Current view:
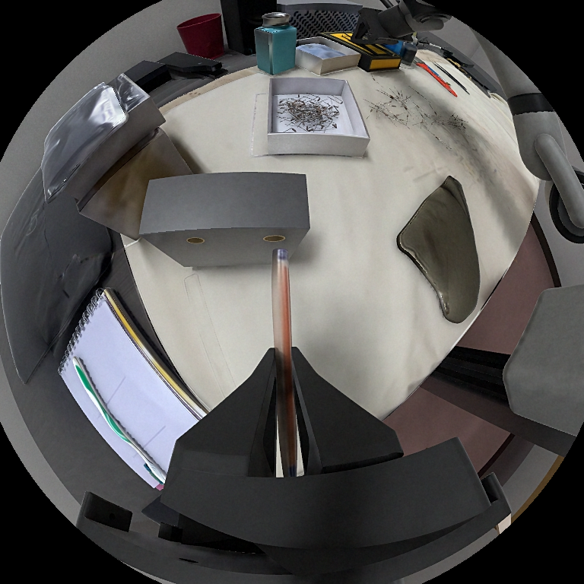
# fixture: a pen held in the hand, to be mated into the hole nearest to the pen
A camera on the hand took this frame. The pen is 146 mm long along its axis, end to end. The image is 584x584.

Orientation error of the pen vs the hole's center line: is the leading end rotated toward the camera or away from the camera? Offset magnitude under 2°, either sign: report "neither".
Away
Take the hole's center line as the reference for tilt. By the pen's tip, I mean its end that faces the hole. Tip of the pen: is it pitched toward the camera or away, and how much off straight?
Away, 9.8°
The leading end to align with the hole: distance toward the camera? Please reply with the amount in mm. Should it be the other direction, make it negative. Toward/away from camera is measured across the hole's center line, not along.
0
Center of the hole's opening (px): [274, 238]
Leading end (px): [280, 251]
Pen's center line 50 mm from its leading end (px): [282, 336]
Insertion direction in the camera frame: [-0.04, -1.00, 0.09]
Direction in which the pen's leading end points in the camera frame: [-0.04, -0.97, 0.26]
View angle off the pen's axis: 64.5°
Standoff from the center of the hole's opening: 8 mm
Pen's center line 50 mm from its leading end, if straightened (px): [283, 336]
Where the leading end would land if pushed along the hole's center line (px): [279, 238]
